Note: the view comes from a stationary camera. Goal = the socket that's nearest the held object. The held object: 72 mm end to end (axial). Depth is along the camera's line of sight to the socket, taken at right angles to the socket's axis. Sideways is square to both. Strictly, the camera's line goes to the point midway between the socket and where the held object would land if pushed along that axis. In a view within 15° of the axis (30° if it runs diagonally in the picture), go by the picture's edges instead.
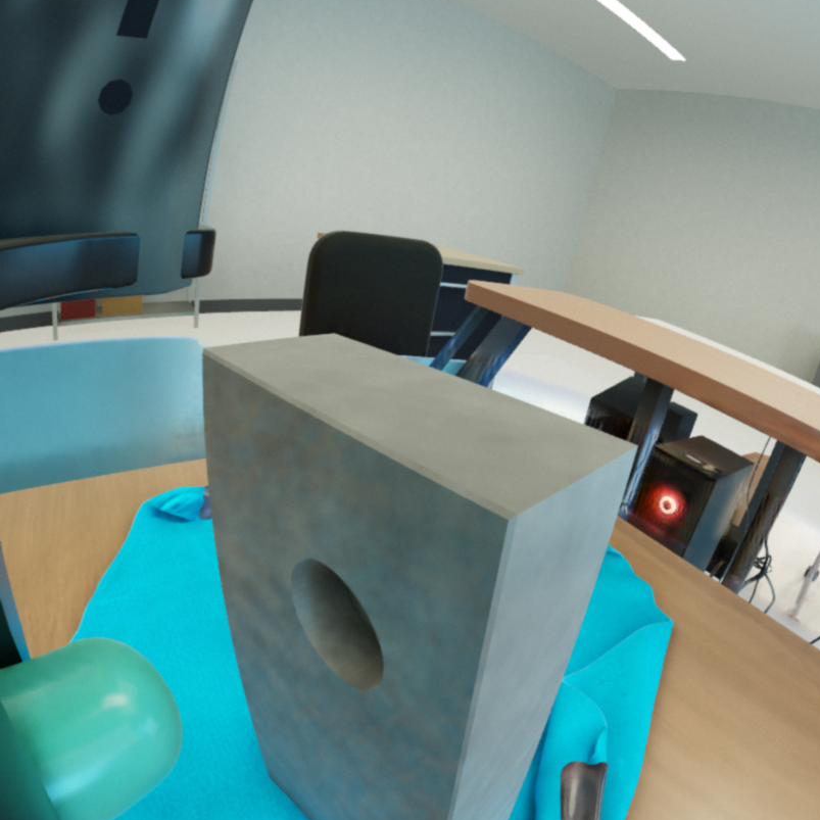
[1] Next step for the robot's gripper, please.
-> Swing the held object's rear end 8° down in the image and 4° closer to the camera, pivoting on its leading end. Move the held object 1 mm down in the image and 2 mm closer to the camera. Then slide it straight in.
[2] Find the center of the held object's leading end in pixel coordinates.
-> [174, 699]
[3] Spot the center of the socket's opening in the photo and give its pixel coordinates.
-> [333, 626]
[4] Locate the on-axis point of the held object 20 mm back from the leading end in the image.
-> [50, 737]
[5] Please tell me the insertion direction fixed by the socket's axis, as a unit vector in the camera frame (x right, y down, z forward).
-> [0.55, -0.24, 0.80]
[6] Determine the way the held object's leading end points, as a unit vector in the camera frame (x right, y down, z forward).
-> [0.66, -0.15, 0.73]
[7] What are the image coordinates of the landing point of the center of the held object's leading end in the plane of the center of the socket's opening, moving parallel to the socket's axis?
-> [324, 621]
